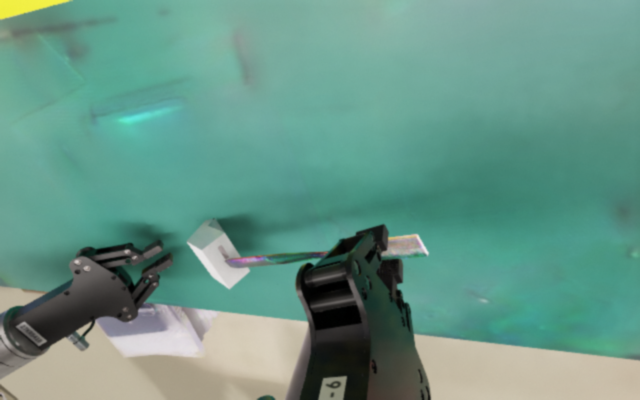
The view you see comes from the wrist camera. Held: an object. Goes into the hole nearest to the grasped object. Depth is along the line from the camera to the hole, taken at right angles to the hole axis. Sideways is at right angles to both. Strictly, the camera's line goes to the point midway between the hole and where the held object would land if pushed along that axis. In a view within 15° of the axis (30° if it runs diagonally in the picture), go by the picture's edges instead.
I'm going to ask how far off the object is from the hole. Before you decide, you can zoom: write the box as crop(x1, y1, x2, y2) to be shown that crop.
crop(190, 210, 290, 310)
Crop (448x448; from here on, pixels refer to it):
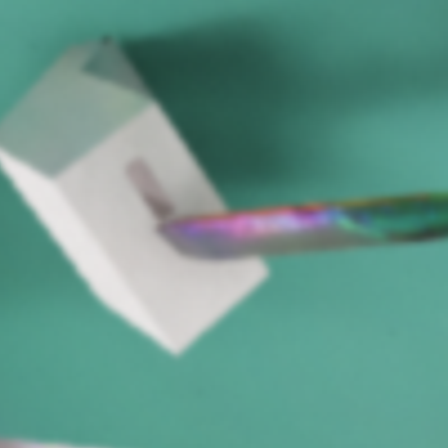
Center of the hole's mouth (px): (150, 189)
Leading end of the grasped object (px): (172, 241)
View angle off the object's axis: 36°
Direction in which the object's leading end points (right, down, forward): [-0.78, 0.18, 0.60]
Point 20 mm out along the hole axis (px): (190, 210)
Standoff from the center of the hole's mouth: 5 mm
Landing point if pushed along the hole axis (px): (162, 235)
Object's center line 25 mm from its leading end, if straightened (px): (225, 271)

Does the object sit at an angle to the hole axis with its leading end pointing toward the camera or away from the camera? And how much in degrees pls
Toward, 3°

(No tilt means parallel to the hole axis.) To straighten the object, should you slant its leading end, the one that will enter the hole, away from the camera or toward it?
away

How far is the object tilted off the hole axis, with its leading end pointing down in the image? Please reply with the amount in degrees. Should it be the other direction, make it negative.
+19

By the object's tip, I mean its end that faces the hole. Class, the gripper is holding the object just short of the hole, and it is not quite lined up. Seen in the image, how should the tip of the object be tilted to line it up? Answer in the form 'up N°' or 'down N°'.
up 19°

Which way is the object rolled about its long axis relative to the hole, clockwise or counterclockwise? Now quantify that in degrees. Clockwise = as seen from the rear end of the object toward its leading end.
Counterclockwise, 10°

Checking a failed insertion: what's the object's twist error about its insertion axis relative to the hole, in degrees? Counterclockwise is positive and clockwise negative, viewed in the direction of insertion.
10°

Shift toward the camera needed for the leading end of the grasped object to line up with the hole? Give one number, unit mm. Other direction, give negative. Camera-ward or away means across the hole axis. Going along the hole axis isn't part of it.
+8

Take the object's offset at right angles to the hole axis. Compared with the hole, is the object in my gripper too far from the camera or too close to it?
It's too far from the camera.
